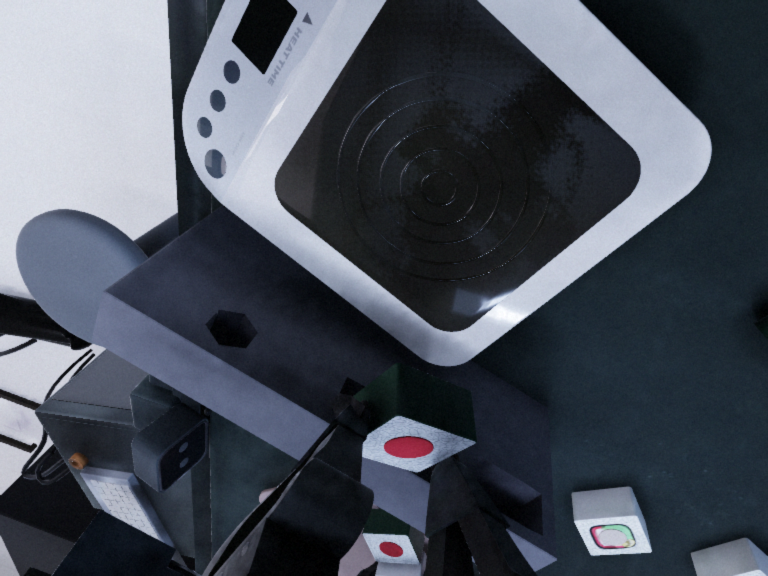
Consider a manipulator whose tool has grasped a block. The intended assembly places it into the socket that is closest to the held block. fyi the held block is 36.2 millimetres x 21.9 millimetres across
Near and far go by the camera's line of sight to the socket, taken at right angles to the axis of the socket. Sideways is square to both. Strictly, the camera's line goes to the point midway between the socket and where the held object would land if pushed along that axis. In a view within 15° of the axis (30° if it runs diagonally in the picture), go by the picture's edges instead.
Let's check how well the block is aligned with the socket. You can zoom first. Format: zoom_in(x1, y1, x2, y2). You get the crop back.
zoom_in(260, 306, 530, 576)
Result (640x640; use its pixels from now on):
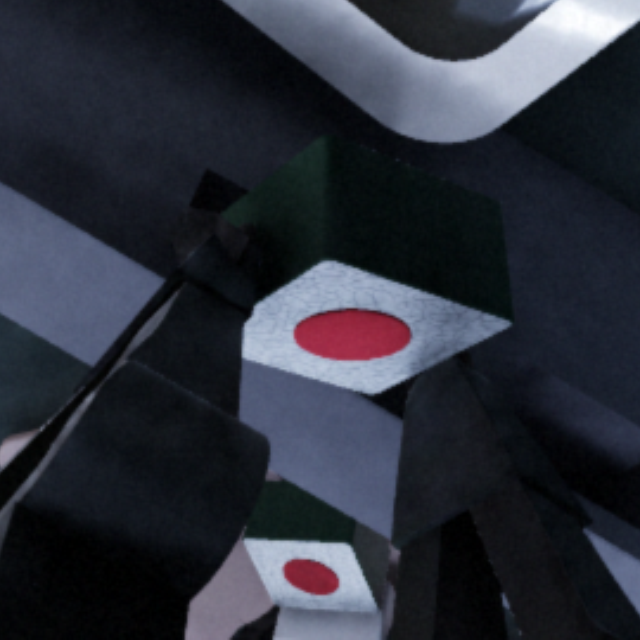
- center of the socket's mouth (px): (272,256)
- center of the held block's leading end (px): (287,311)
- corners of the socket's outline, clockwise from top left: (207,166), (365,261), (342,353), (169,250)
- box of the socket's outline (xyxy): [169, 166, 365, 353]
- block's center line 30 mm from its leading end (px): (395,244)
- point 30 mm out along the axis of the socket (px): (352,165)
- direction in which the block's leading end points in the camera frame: [-0.56, 0.54, 0.62]
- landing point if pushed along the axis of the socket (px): (258,342)
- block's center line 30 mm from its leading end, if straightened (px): (378,216)
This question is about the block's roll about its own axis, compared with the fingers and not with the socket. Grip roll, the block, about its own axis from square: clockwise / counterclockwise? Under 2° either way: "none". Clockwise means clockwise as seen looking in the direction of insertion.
counterclockwise
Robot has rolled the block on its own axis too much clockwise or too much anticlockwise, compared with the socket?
anticlockwise
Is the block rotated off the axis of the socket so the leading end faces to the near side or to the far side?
far side
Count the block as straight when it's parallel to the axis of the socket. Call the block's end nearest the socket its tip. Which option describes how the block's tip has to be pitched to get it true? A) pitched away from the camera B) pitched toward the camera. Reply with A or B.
B
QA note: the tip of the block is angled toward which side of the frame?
Left
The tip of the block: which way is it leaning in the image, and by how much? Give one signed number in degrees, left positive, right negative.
9°
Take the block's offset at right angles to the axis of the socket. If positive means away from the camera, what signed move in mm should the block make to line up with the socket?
+17 mm
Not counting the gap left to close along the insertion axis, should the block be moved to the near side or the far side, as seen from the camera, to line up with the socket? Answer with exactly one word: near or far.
far
